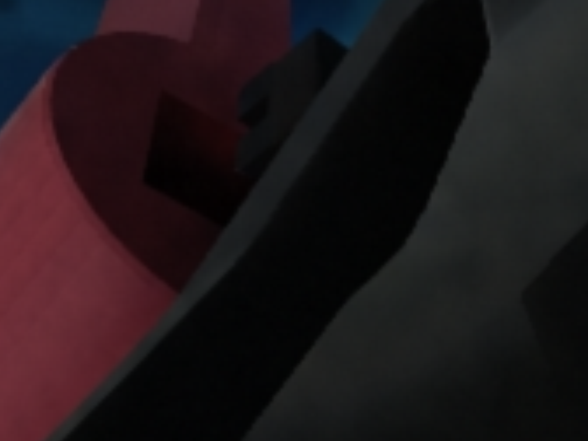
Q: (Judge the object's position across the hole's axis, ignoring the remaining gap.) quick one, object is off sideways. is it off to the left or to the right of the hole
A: to the right
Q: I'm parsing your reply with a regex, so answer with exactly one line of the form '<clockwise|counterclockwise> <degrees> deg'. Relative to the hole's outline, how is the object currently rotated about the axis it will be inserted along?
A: counterclockwise 6 deg
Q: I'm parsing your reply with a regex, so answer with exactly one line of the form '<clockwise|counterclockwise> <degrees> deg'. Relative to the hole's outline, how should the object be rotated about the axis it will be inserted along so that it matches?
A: clockwise 6 deg
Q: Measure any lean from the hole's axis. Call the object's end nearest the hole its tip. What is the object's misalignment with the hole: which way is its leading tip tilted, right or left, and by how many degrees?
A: Left, 9 degrees
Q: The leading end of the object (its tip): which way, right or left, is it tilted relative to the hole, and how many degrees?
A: Left, 9°
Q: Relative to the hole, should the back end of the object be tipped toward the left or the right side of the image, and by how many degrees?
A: Toward the left side, 9 degrees
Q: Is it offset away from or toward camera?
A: Toward
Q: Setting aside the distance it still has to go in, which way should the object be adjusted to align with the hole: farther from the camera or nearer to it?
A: Farther
